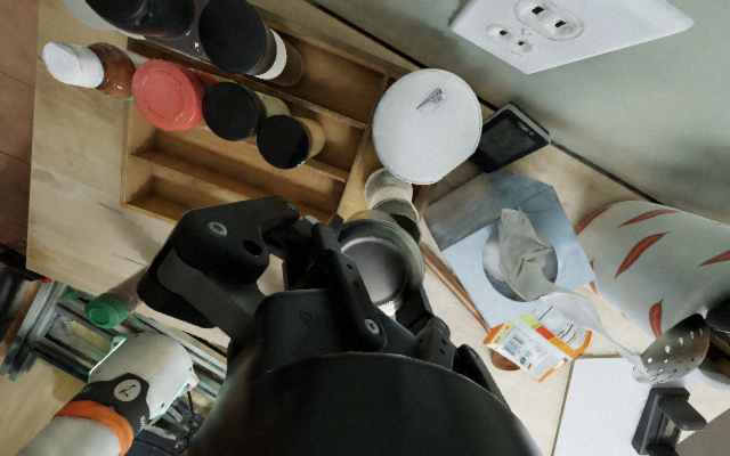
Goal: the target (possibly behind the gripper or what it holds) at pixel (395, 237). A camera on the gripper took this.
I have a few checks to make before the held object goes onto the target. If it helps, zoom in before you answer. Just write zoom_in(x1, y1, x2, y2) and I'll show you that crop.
zoom_in(310, 160, 470, 320)
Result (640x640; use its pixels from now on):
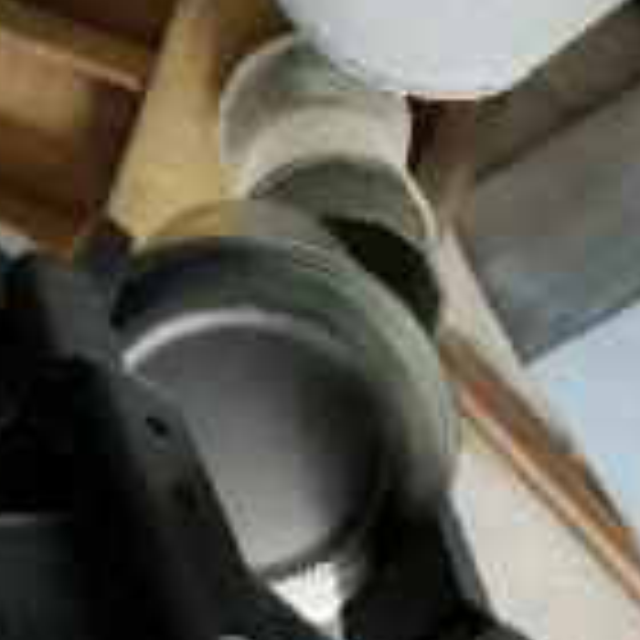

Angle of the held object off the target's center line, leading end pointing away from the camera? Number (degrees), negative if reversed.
+4

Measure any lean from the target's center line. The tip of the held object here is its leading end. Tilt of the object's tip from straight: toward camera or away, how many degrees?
Away, 4°

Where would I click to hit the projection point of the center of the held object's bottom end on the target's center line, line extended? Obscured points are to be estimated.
(342, 323)

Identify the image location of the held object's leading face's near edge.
(232, 195)

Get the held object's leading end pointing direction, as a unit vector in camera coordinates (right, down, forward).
[0.03, -0.30, 0.95]

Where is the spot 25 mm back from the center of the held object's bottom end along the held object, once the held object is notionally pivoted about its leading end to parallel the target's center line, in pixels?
(237, 373)

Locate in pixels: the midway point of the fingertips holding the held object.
(238, 394)

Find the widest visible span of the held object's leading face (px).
249

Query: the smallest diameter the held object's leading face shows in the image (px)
230

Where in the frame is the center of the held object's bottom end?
(240, 316)

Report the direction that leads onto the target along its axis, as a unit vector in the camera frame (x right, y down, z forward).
[0.04, -0.36, 0.93]

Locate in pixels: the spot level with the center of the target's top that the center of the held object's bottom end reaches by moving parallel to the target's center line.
(241, 303)

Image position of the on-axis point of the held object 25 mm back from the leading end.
(238, 364)

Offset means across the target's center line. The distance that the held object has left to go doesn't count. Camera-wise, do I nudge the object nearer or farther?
farther

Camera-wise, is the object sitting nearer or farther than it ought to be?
nearer

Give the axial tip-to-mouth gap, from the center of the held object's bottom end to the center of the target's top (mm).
6.9

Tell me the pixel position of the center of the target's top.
(340, 309)
